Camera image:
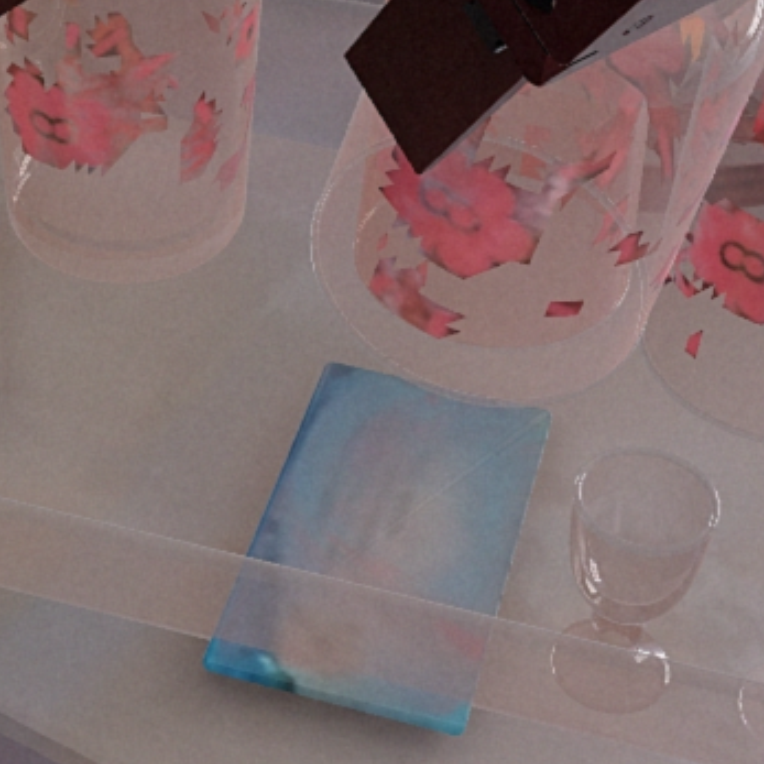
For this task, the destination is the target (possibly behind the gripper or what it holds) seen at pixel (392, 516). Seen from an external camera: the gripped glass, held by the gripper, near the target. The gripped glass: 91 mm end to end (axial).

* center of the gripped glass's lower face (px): [479, 264]
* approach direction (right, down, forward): [-0.02, 0.75, 0.66]
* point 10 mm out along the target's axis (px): [396, 483]
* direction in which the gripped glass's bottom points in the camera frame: [-0.17, 0.59, 0.79]
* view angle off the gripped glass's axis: 41°
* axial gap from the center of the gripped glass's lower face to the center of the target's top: 0.061 m
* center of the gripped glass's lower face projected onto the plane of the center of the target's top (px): [452, 481]
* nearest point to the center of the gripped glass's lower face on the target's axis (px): [413, 297]
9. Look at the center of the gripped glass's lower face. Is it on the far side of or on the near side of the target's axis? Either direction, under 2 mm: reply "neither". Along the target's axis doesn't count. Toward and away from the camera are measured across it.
far side
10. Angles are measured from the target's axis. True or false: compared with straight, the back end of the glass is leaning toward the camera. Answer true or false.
true
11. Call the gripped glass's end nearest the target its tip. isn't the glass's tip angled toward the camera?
no
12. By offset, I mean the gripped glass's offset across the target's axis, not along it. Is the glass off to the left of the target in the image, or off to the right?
It's off to the right.
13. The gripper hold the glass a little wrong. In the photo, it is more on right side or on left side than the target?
Right side
